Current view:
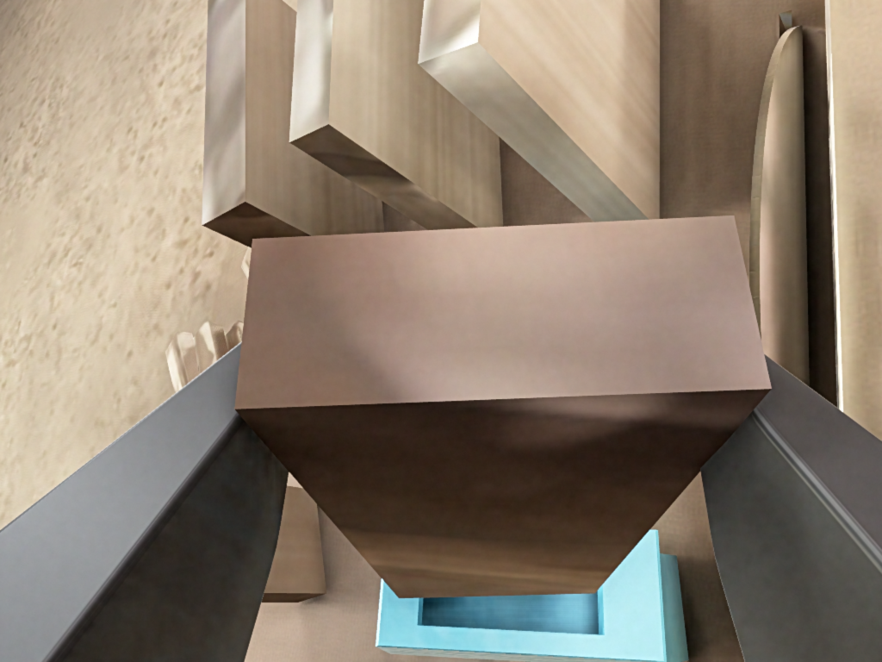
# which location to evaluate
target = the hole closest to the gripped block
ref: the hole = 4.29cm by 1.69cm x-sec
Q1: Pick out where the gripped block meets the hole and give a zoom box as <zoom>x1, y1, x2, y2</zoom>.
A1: <zoom>270, 192, 740, 662</zoom>
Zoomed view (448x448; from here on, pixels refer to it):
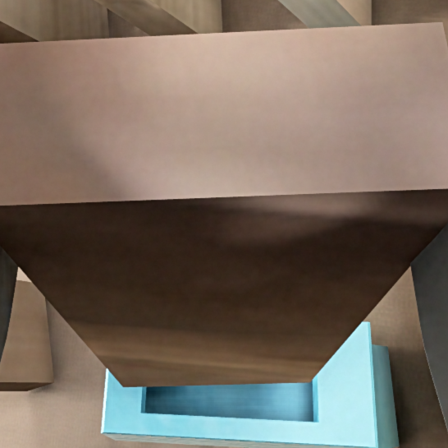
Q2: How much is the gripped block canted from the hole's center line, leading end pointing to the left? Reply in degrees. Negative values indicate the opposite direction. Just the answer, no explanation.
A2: 0
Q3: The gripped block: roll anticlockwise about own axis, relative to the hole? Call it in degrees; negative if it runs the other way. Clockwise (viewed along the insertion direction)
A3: 4
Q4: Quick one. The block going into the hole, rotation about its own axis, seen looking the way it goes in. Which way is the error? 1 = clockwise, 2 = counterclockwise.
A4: 2
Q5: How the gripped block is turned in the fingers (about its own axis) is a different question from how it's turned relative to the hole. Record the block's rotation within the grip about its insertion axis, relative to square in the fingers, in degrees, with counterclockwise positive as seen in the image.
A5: +3°
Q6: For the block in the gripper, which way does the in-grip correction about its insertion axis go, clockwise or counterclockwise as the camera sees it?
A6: clockwise
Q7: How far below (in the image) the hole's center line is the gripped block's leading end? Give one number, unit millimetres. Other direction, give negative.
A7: -5.1
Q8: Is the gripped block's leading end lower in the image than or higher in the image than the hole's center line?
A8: Higher
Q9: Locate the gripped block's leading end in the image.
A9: (214, 348)
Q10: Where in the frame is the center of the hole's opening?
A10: (229, 381)
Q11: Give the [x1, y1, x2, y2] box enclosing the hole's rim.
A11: [140, 342, 318, 422]
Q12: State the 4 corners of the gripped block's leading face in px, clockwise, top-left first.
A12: (123, 316), (302, 310), (309, 382), (123, 387)
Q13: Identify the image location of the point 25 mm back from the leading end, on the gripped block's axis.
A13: (214, 326)
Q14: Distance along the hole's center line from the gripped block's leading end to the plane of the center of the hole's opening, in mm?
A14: Unclear when looking along the axis: roughly 2 to 22 mm. A side view would settle it.
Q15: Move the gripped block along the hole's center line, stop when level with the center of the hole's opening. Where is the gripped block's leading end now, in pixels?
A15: (214, 359)
